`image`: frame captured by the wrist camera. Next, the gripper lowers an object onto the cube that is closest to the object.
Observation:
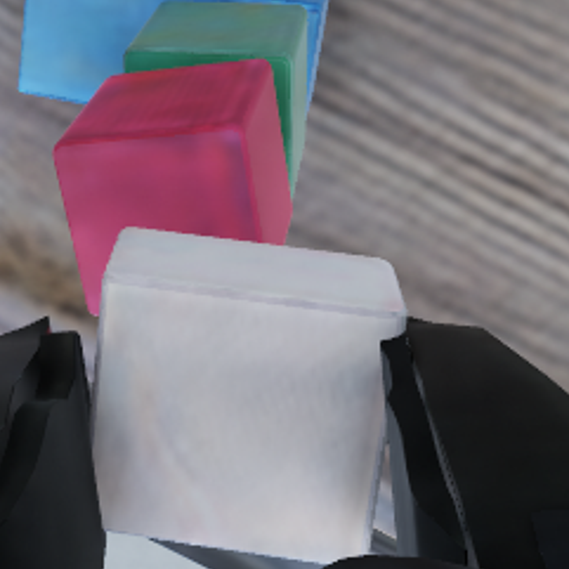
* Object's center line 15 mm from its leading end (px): (237, 425)
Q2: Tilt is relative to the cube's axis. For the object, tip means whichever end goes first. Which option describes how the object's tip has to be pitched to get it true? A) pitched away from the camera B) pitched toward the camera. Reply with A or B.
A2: B
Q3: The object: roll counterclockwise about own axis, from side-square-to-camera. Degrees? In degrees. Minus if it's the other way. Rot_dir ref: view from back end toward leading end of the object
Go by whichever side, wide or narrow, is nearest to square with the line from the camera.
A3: -4
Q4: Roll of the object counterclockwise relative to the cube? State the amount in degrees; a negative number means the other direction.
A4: -15
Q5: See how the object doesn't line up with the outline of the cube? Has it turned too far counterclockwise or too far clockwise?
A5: clockwise
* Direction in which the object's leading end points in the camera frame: [0.10, -0.22, 0.97]
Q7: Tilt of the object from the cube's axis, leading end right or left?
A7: Left
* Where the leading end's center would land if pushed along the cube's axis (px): (277, 219)
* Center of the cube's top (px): (160, 228)
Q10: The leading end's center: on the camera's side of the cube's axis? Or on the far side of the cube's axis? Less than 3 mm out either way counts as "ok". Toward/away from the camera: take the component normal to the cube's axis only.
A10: Camera's side
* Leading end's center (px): (240, 358)
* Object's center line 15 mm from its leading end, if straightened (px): (217, 444)
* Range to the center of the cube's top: 15.9 cm
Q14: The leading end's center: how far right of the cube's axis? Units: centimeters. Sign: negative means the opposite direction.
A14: 1.6
